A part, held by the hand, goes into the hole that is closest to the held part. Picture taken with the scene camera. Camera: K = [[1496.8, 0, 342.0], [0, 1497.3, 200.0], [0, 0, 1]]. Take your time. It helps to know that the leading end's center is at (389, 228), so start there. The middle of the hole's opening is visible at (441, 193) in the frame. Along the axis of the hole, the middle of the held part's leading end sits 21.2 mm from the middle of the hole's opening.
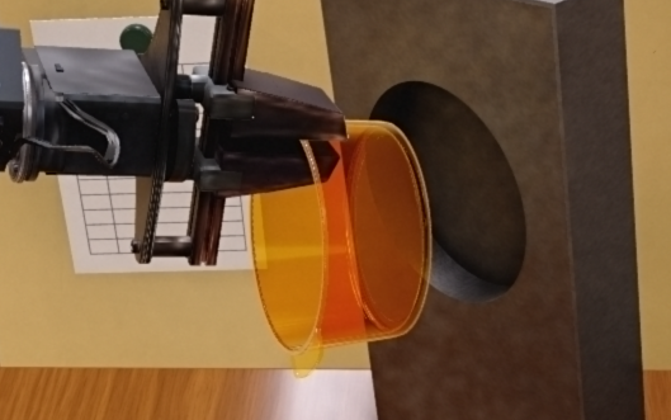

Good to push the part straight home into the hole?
No. Swing the part's tail end 20° toward the bottom of the picture and 10° toward the viewer, pivoting on its leading end. Move the part 3.5 mm toward the top of the picture and 8.9 mm toward the viewer. Then guide it straight in.
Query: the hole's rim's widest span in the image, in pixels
236 px
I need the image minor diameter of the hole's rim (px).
139 px
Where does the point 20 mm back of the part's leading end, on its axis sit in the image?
(337, 232)
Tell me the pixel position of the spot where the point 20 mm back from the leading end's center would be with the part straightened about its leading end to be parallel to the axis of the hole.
(347, 248)
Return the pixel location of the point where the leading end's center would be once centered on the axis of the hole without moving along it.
(397, 214)
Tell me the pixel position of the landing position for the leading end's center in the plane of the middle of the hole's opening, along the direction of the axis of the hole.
(432, 208)
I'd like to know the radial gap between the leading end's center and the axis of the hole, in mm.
9.6 mm
